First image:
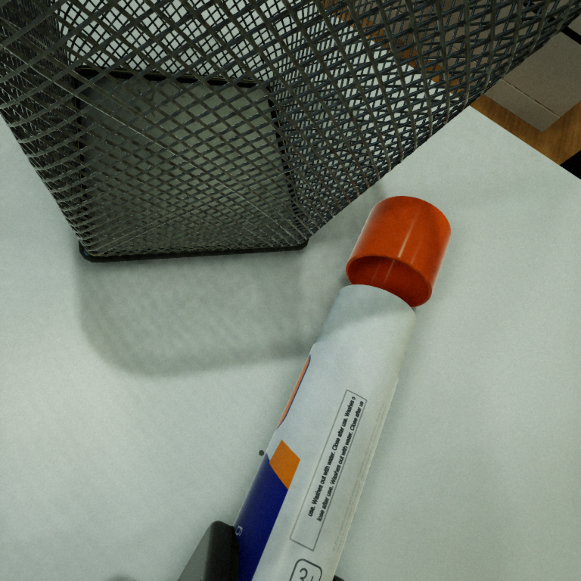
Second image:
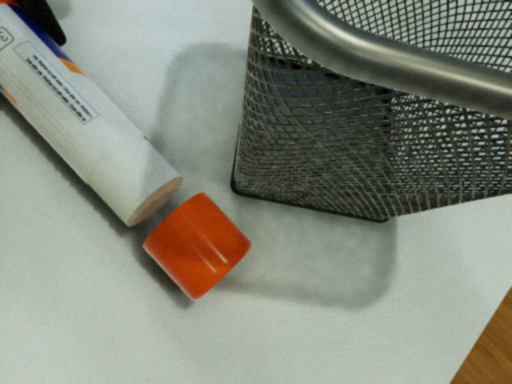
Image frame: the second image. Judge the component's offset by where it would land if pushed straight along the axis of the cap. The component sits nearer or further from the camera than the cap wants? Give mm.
Further, 1.6 mm.

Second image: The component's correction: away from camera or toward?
Toward the camera.

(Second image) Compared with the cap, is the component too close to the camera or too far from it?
Too far
